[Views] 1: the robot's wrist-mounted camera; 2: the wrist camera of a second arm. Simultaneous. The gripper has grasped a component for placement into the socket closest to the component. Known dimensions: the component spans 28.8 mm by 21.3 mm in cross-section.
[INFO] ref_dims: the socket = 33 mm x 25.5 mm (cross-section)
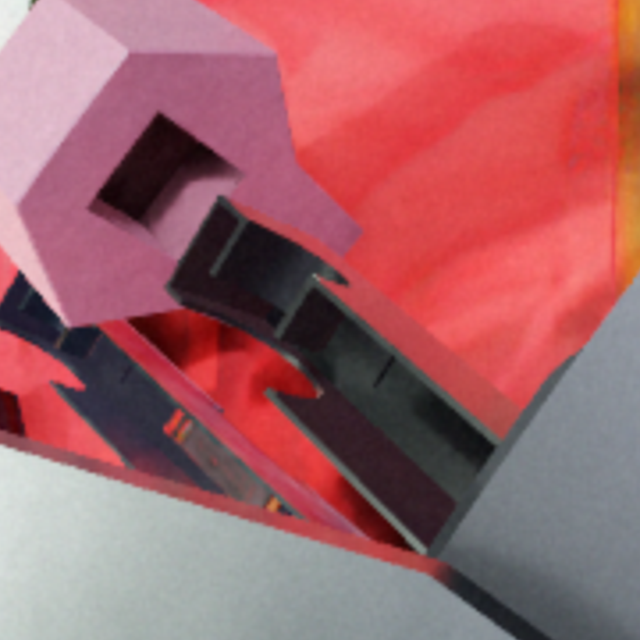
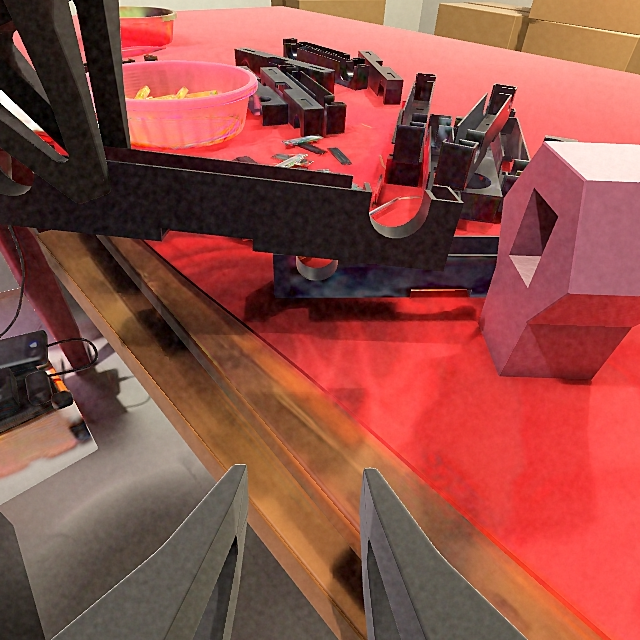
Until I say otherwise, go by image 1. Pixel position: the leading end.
(242, 261)

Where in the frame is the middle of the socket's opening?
(169, 190)

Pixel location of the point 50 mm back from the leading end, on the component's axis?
(378, 387)

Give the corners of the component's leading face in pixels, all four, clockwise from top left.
(219, 193), (317, 238), (264, 323), (163, 288)

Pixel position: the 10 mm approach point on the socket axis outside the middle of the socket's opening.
(190, 209)

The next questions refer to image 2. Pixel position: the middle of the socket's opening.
(530, 238)

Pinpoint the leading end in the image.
(446, 228)

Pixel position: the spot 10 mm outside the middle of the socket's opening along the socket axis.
(507, 237)

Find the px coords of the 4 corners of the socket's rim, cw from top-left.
(534, 187), (558, 216), (527, 288), (508, 255)

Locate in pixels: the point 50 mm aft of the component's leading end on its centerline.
(326, 215)

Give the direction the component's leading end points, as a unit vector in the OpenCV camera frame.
[0.99, 0.10, 0.07]

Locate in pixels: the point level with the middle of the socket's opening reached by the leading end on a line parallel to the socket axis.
(532, 232)

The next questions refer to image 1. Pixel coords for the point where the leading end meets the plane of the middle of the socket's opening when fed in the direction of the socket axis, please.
(160, 187)

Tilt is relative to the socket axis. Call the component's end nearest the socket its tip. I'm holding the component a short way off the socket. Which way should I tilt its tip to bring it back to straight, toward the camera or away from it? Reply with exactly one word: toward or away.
toward

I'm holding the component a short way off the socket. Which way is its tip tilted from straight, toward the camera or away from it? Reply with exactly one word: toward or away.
away

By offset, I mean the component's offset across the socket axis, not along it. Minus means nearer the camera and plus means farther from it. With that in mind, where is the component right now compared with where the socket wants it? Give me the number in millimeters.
-2 mm

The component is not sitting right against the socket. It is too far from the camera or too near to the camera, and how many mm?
Too near to the camera, by 2 mm.

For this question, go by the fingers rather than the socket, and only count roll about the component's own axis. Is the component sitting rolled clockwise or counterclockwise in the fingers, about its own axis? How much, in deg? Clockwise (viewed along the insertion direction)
counterclockwise, 1°

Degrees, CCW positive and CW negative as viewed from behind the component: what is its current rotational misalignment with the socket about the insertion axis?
8°

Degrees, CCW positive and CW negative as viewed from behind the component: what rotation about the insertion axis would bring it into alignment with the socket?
-8°
